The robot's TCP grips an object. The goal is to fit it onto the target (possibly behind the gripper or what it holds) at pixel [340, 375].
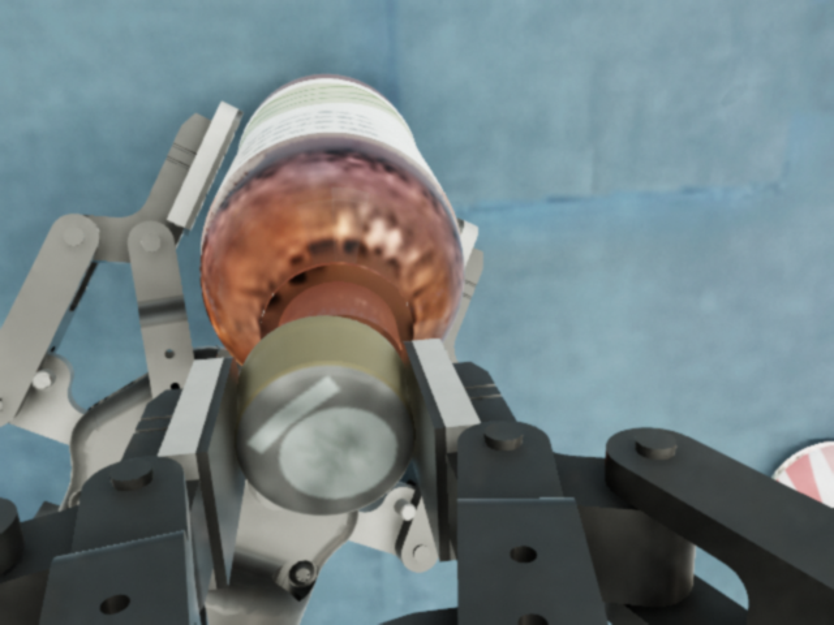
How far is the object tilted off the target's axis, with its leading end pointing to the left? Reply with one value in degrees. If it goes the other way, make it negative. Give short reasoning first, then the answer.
Leading end at (323, 392)
10 mm back along its center line: (325, 420)
If it were straight, that would be at (324, 421)
The difference has a component of 1.1 px to the right
At about 5.91 px/mm, that's 1.1 / 5.91 = 0.2 mm
Its rear end leans asin(0.2 / 10) = 1° that way, so its leading end points to the left
Answer: 1
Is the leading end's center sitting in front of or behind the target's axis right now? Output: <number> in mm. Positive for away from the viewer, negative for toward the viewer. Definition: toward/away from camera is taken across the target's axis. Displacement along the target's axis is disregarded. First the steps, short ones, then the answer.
Leading end at (323, 392), target at (340, 375)
Gap along the axis ≈ 5.9 mm
Pushed straight on, it lands at (323, 376)
Its miss has a component of 1.2 px away from the viewer
Scale that way ≈ 4.65 px/mm
Offset = 1.2 / 4.65 = 0.3 mm
Answer: 0.3
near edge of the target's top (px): (338, 314)
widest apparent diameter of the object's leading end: 170 px
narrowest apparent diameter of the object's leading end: 148 px
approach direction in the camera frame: [-0.11, -0.41, 0.91]
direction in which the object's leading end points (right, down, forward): [-0.13, -0.39, 0.91]
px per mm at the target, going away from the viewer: 4.7
